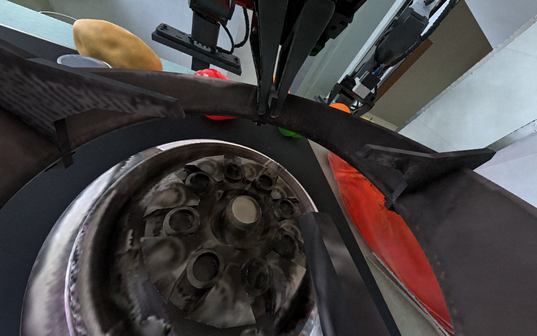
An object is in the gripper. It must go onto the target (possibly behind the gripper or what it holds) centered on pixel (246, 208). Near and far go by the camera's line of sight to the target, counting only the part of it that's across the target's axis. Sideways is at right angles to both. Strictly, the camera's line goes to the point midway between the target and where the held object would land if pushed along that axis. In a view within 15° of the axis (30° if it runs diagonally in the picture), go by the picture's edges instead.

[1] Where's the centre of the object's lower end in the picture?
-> (262, 193)

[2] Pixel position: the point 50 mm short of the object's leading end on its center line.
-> (287, 123)

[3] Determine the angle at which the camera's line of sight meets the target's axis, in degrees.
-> 33 degrees

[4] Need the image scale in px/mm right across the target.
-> 1.1

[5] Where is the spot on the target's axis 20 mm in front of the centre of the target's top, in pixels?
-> (255, 197)

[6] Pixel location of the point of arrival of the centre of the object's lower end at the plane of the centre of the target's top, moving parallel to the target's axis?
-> (243, 218)

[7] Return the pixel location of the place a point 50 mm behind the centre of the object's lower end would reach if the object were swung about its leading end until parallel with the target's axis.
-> (305, 137)

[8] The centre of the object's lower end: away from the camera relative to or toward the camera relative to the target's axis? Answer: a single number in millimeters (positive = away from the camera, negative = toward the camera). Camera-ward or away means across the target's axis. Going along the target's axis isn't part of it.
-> -9.2

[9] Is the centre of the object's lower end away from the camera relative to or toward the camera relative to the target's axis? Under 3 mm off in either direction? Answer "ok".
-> Toward

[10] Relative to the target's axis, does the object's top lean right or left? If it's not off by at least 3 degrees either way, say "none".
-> Left

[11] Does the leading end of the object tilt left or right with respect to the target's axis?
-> Right

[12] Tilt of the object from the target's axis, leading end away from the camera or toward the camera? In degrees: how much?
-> Toward, 3 degrees
